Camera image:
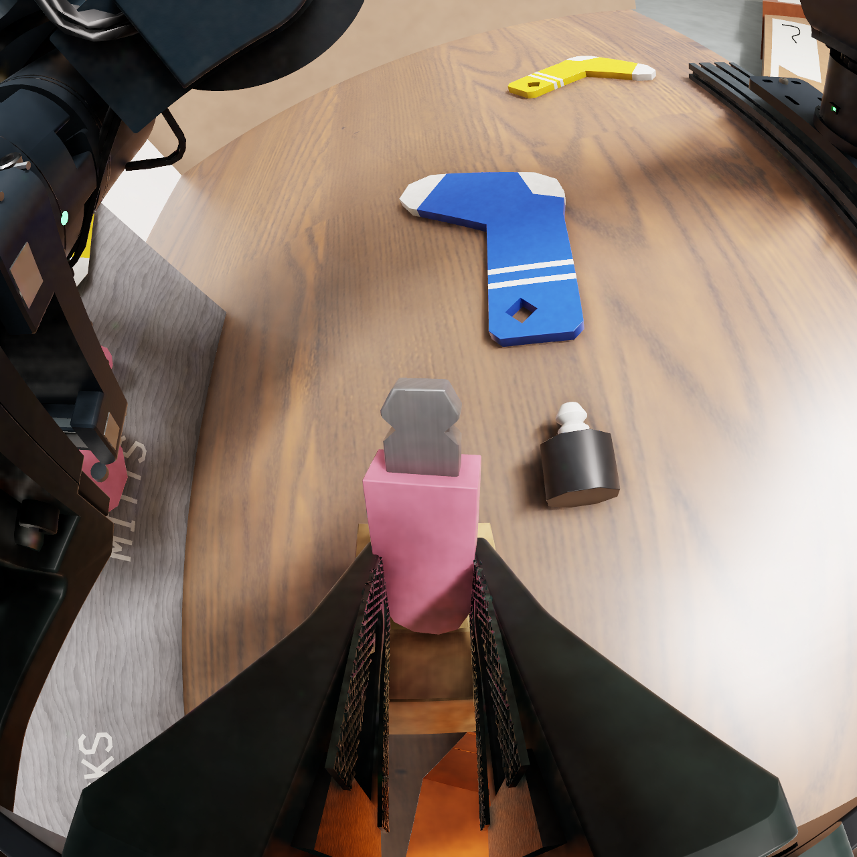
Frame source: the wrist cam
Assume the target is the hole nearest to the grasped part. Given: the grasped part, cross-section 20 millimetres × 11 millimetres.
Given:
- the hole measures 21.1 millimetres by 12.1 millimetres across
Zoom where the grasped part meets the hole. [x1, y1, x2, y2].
[210, 330, 630, 750]
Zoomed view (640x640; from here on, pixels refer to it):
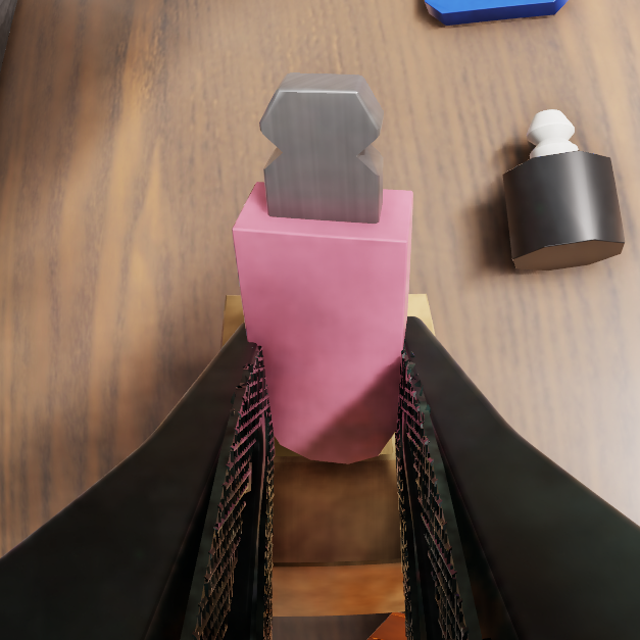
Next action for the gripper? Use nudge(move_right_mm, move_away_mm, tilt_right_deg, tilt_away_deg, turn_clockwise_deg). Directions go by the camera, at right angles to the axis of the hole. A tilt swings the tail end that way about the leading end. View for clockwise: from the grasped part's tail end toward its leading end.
nudge(-0.9, 7.0, 4, -6, -12)
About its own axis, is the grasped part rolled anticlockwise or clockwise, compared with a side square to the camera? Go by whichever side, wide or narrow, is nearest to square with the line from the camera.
Clockwise
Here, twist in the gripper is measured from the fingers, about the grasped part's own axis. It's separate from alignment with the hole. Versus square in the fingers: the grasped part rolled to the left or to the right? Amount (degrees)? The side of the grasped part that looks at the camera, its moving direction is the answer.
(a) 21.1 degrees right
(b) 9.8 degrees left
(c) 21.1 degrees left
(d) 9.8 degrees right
b
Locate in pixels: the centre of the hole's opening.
(330, 426)
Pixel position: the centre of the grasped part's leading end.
(334, 435)
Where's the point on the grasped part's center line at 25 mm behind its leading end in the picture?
(330, 322)
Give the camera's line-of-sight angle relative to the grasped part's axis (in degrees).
37.3 degrees
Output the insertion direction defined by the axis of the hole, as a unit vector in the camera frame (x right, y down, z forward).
[-0.03, 0.84, 0.55]
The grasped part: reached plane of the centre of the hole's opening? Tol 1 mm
No
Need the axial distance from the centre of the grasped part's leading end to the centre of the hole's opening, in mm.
8.5 mm
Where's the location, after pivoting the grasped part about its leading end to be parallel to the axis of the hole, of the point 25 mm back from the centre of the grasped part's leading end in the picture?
(341, 336)
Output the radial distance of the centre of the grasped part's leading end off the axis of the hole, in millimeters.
7.1 mm
